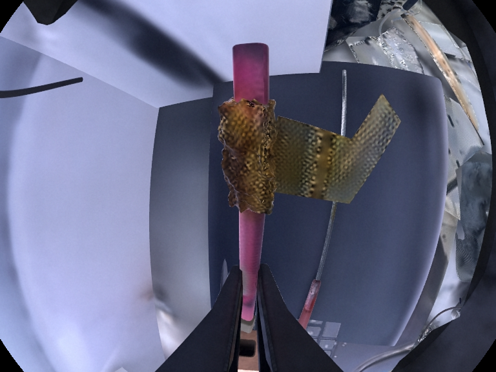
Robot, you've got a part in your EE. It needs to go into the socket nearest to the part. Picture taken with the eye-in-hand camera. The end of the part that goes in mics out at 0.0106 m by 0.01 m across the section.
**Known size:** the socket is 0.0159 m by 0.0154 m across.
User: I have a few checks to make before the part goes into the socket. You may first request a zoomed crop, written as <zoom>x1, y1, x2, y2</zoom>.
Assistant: <zoom>210, 272, 310, 372</zoom>
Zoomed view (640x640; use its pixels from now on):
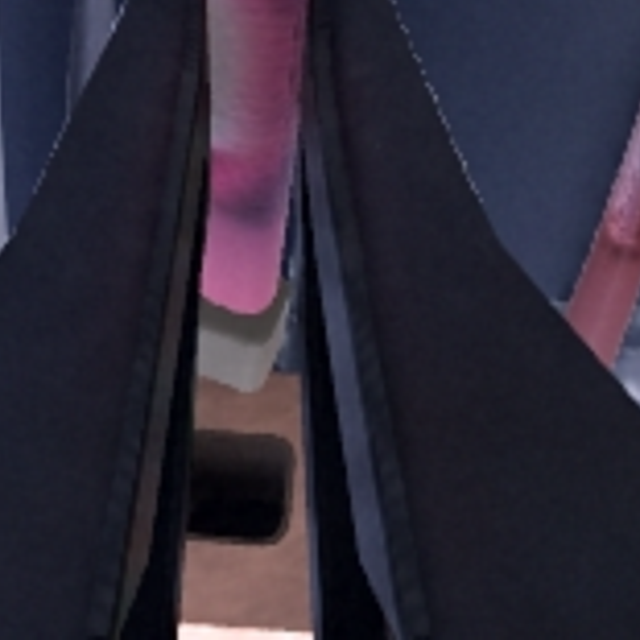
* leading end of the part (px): [236, 352]
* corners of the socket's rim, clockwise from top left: [173, 432], [290, 441], [280, 541], [158, 530]
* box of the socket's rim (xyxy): [158, 432, 290, 541]
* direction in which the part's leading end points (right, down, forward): [-0.02, 0.84, 0.54]
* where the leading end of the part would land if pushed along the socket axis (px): [241, 393]

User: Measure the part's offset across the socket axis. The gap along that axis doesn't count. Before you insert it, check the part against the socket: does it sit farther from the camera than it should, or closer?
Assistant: Farther

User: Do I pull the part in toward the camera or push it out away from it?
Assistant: Pull it in toward the camera, 14.2 mm.

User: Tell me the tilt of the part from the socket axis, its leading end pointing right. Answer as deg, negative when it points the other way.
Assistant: -2.3

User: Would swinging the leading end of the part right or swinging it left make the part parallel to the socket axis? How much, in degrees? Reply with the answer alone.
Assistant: right, 2.3 degrees

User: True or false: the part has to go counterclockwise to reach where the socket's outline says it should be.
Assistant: True.

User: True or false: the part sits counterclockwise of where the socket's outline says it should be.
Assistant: False.

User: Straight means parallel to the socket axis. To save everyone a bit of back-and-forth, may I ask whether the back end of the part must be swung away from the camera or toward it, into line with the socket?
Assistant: Away

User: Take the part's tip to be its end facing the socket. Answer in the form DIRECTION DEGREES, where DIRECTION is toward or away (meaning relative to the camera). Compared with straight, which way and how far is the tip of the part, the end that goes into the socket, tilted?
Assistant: away 5.1
